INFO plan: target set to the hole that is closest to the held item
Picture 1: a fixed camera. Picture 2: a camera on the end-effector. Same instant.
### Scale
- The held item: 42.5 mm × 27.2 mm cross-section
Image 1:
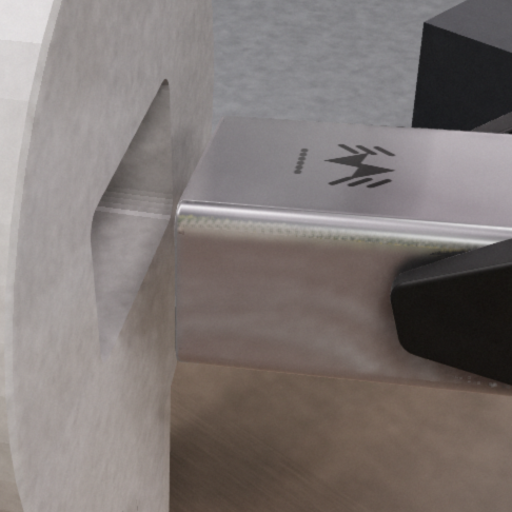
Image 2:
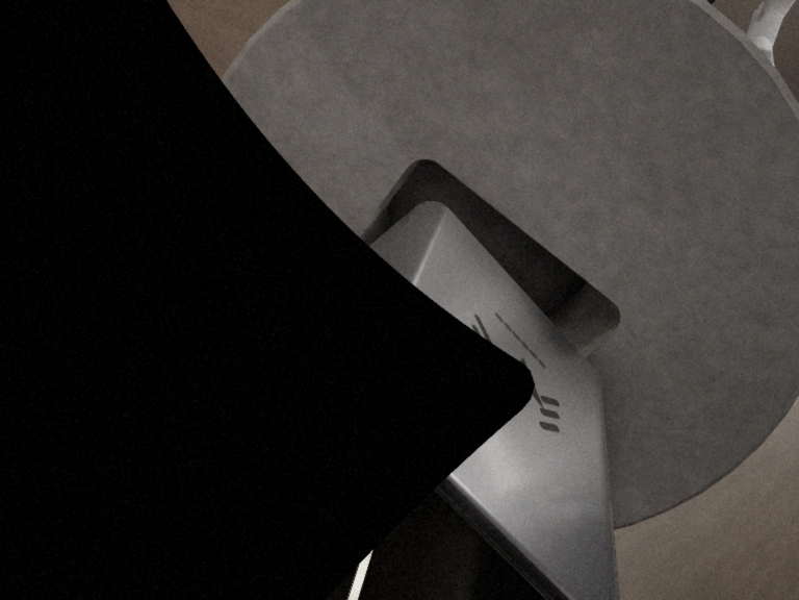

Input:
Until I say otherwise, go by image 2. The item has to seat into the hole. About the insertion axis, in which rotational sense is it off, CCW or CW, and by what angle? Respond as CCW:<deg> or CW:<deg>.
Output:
CW:11
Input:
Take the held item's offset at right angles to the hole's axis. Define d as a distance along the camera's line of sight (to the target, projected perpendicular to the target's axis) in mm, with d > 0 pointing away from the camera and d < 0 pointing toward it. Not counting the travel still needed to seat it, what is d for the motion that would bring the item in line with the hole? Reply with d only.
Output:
-3
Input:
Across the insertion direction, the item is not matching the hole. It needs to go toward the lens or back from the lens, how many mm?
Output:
Toward the lens, 3 mm.
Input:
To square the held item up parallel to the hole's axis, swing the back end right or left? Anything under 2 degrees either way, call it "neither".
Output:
left
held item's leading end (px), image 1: (198, 232)
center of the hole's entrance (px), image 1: (136, 216)
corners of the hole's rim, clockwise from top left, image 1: (168, 70), (173, 211), (102, 372), (88, 221)
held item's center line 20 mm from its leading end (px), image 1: (321, 242)
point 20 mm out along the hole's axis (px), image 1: (257, 231)
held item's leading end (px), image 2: (460, 336)
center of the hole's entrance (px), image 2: (473, 293)
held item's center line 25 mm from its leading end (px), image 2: (437, 426)
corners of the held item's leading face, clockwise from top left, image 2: (315, 290), (434, 189), (609, 383), (482, 459)
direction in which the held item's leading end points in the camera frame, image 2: [0.20, -0.44, 0.88]
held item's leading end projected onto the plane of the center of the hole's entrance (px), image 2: (470, 309)
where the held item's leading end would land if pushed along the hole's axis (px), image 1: (140, 224)
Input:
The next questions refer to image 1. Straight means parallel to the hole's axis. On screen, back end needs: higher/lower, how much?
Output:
Lower, 3°
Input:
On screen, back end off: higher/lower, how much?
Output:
Higher, 3°
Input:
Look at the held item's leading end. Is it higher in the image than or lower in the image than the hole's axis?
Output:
lower
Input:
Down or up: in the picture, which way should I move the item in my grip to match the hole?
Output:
up
